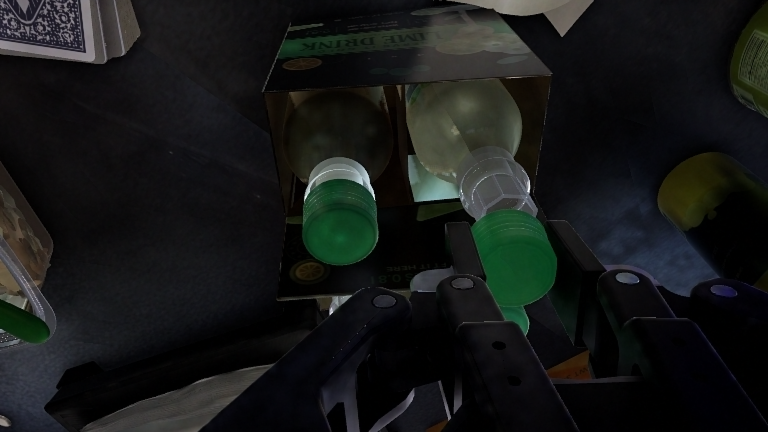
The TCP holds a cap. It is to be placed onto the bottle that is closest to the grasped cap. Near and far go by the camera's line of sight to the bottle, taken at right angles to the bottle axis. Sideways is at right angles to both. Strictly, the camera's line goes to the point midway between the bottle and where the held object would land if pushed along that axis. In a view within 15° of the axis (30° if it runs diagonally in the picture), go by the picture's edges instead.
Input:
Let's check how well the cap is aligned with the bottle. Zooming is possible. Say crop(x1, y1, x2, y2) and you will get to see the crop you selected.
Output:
crop(430, 160, 570, 300)
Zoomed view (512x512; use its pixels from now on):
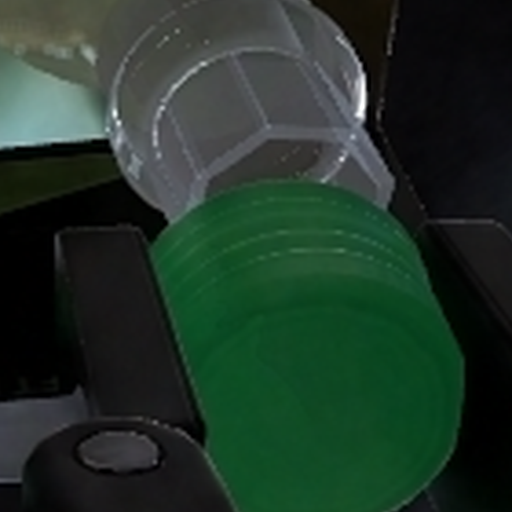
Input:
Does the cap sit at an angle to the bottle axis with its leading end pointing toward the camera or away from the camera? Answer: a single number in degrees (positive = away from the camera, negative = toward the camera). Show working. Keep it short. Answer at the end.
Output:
Leading end at (271,300)
10 mm back along its center line: (293,363)
If it were straight, that would be at (304,373)
The difference has a component of 12.1 px toward the camera
At about 9.17 px/mm, that's 12.1 / 9.17 = 1.3 mm
Its tail end leans asin(1.3 / 10) = 7° that way, so its leading end points away from the camera
=> +7
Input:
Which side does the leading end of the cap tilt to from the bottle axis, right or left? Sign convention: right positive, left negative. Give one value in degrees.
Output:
+3
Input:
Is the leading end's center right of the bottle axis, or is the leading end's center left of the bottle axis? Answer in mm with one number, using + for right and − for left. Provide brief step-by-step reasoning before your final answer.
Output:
Leading end at (271,300), bottle at (285,214)
Gap along the axis ≈ 12.6 mm
Pushed straight on, it lands at (235,217)
Its miss has a component of 47.2 px left
Scale that way ≈ 11.16 px/mm
Offset = 47.2 / 11.16 = 4.2 mm
=> -4.2
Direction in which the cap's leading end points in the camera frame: [0.02, -0.48, 0.88]
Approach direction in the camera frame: [-0.08, -0.56, 0.83]
